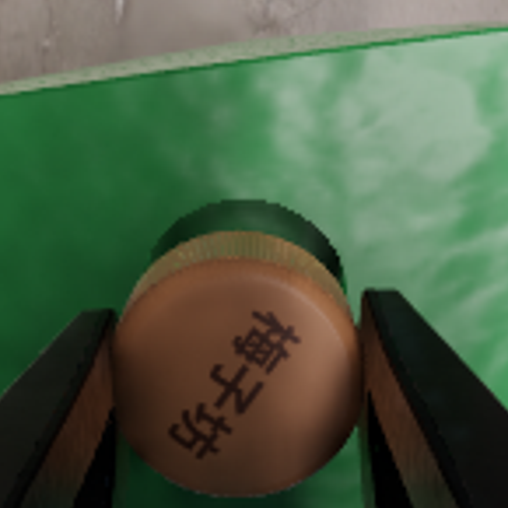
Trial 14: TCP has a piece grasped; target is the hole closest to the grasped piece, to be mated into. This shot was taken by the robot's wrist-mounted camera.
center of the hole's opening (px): (243, 300)
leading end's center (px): (237, 345)
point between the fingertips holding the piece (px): (236, 340)
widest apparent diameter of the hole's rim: 207 px
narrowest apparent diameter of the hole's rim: 193 px
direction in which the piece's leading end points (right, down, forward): [0.01, -0.09, 1.00]
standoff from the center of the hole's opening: 23.8 mm
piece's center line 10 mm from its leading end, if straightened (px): (236, 377)
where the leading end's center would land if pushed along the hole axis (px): (241, 286)
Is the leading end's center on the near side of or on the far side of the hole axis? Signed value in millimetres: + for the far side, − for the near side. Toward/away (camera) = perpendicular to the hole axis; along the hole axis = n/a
-2.3
